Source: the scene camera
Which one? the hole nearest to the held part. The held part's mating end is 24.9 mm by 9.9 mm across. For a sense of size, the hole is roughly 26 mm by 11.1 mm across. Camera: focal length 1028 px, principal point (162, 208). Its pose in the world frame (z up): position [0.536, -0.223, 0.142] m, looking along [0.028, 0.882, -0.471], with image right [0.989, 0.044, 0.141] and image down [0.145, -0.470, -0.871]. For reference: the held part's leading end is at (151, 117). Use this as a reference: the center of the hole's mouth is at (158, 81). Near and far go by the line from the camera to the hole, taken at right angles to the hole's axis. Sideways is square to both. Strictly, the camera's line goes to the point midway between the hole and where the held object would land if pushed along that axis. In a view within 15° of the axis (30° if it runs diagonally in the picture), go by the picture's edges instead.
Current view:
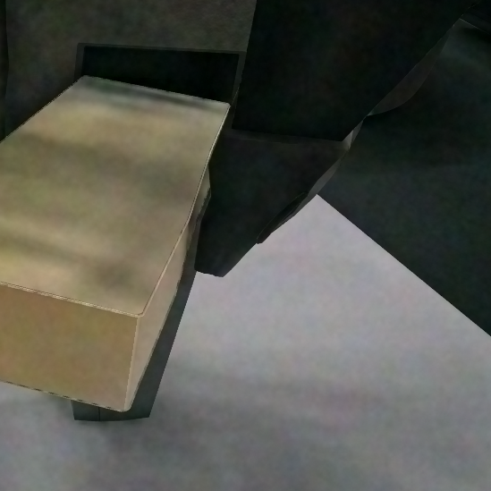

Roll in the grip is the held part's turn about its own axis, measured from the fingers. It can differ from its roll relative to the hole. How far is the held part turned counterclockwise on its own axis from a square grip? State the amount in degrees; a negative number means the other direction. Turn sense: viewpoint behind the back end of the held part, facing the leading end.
0

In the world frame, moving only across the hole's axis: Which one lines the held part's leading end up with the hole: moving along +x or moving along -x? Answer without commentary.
+x

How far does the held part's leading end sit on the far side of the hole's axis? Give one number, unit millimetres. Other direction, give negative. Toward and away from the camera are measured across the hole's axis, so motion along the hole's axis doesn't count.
2.9

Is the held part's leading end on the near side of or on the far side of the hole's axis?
Far side

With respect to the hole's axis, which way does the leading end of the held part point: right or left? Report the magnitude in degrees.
15 degrees right

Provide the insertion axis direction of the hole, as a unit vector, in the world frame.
[-0.25, 0.97, 0.00]

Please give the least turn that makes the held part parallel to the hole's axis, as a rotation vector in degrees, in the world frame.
[7, 2, 23]

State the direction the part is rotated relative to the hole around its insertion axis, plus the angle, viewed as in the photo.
clockwise, 2°

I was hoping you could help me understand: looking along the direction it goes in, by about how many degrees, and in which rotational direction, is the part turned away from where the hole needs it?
2° clockwise

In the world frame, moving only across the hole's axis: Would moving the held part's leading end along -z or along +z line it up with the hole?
+z

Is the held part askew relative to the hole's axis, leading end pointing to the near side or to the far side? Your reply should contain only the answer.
Far side

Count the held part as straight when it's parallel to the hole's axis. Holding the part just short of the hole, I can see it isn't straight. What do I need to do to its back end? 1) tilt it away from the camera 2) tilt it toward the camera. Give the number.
1

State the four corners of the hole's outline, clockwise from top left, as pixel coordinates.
(83, 45), (239, 53), (228, 115), (77, 109)

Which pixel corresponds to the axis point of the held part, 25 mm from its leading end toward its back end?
(118, 162)

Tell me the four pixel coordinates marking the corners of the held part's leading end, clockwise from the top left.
(83, 73), (231, 103), (220, 161), (75, 132)

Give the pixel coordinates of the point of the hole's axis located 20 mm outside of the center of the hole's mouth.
(185, 133)

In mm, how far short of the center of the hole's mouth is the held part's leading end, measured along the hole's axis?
5.1 mm

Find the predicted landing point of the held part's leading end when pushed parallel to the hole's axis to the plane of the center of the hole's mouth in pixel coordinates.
(146, 105)
